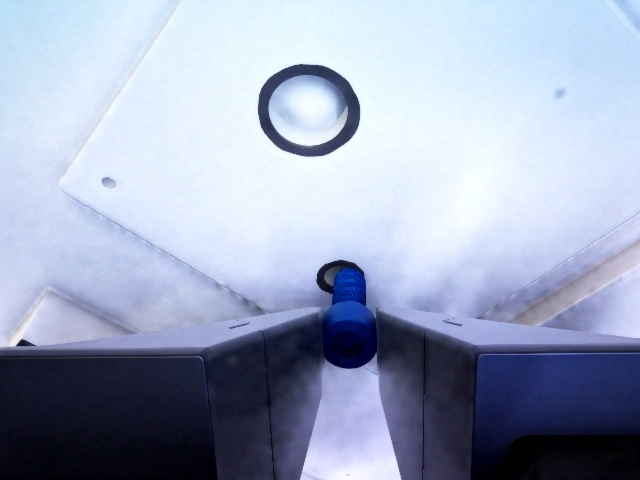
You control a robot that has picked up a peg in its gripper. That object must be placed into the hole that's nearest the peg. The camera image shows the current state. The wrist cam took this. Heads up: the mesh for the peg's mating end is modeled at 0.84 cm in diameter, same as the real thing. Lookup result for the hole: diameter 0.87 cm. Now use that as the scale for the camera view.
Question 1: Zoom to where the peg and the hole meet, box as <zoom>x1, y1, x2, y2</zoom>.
<zoom>260, 230, 460, 430</zoom>
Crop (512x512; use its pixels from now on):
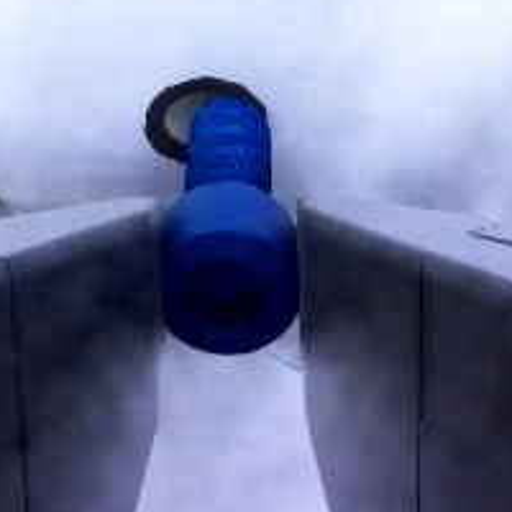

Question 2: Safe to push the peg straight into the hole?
No. Swing the peg's rear end 16 deg farther from the camera, pivoting on its leading end. Move the peg 2 mm left and 2 mm farther from the camera. Then slide it straight in.
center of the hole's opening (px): (205, 123)
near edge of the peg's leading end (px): (229, 95)
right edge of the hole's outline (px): (247, 123)
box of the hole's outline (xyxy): [163, 92, 247, 153]
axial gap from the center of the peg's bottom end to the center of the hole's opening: 4 mm
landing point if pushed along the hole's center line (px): (229, 106)
